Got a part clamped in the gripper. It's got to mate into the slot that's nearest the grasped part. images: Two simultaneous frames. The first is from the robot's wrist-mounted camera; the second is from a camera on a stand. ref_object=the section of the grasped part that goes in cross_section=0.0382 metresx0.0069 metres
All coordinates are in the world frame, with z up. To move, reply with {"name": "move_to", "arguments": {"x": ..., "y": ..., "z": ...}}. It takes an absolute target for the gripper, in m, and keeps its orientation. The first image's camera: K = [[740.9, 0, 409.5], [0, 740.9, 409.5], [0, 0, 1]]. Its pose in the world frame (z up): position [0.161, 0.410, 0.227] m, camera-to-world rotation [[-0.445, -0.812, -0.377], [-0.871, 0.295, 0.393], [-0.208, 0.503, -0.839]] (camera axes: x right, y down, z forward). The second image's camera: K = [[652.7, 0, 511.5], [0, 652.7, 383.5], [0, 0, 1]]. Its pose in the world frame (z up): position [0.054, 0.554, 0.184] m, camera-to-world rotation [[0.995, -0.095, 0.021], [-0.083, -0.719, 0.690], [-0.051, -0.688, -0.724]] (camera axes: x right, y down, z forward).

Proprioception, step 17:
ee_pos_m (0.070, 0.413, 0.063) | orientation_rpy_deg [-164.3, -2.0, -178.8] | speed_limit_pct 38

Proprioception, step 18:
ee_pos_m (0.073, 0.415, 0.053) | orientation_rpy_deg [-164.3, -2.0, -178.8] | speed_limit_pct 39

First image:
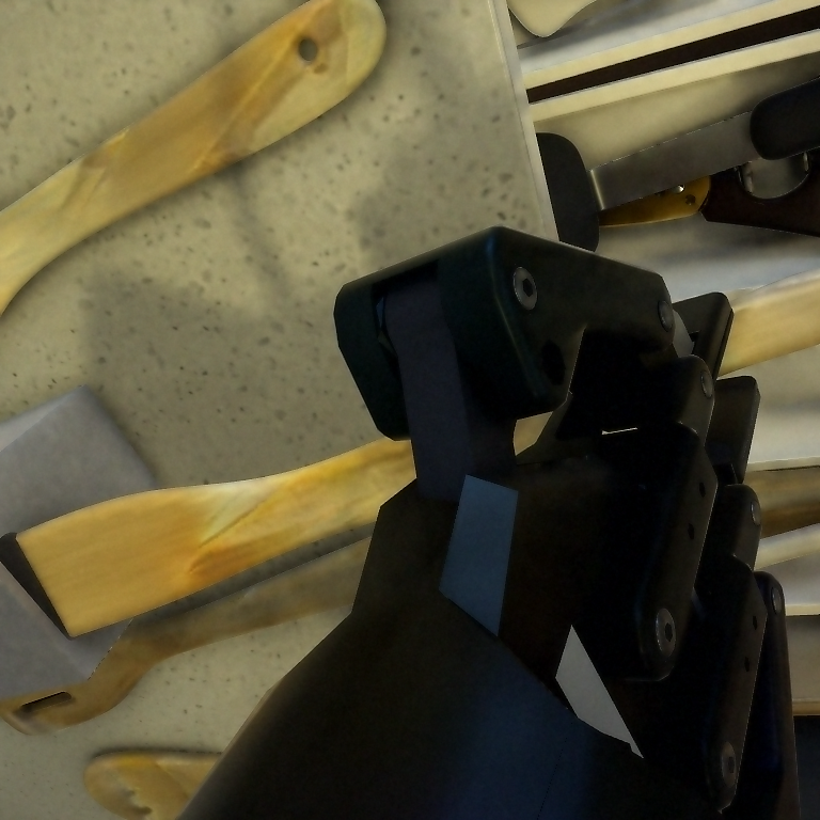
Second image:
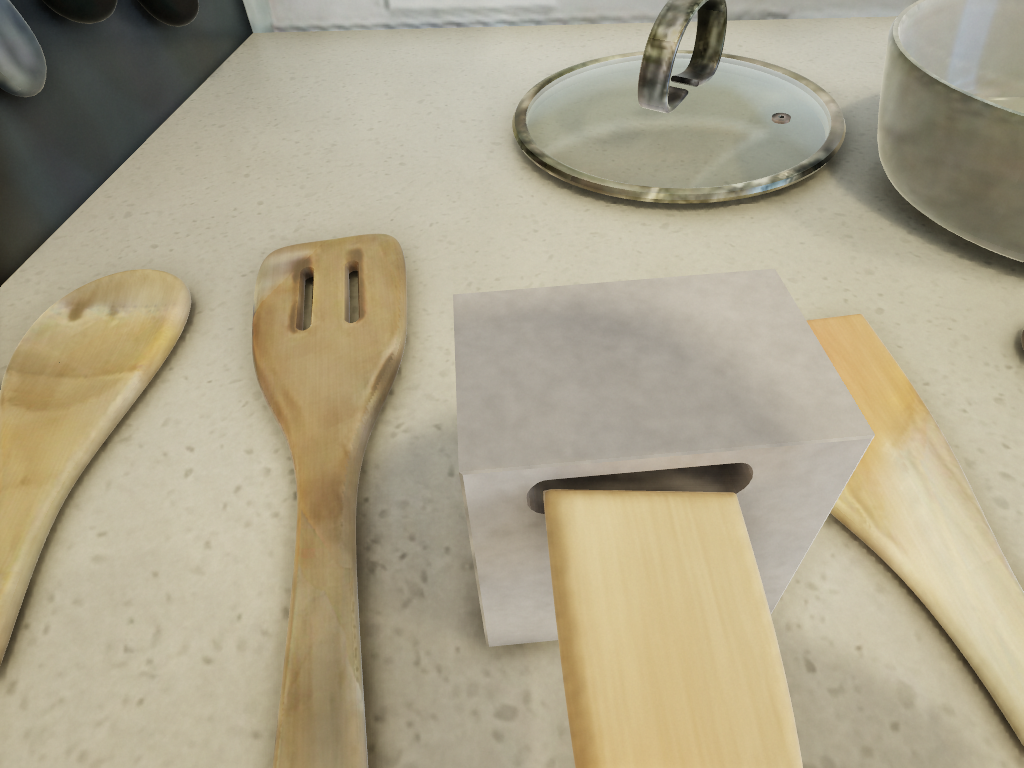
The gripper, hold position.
{"name": "move_to", "arguments": {"x": 0.073, "y": 0.415, "z": 0.053}}

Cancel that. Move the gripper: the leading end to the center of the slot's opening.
{"name": "move_to", "arguments": {"x": 0.073, "y": 0.416, "z": 0.053}}
